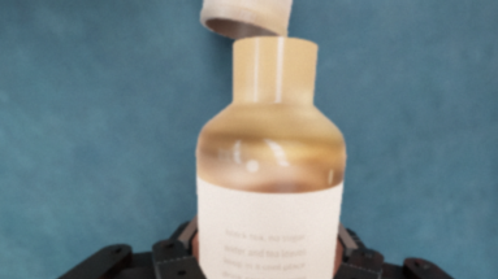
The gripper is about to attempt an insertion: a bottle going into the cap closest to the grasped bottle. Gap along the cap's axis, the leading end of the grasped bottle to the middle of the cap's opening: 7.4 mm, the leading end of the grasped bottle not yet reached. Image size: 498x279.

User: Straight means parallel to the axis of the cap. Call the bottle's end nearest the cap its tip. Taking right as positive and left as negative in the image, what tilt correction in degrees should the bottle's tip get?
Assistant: 9°
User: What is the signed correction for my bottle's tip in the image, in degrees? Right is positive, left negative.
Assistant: 9°
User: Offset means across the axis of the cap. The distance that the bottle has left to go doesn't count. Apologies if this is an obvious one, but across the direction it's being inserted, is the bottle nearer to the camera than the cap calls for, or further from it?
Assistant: nearer
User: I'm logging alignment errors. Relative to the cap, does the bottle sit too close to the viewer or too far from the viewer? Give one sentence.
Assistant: It sits too close to the viewer.
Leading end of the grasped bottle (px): [275, 46]
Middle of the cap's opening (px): [243, 32]
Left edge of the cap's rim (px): [204, 23]
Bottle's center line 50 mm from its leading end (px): [269, 166]
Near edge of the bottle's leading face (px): [280, 36]
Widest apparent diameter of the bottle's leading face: 84 px
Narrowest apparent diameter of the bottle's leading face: 17 px
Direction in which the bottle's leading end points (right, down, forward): [0.04, -0.95, -0.30]
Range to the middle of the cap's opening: 15.0 cm
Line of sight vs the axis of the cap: 78°
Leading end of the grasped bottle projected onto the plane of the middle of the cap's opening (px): [279, 26]
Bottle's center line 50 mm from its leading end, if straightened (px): [252, 164]
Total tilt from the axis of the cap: 9°
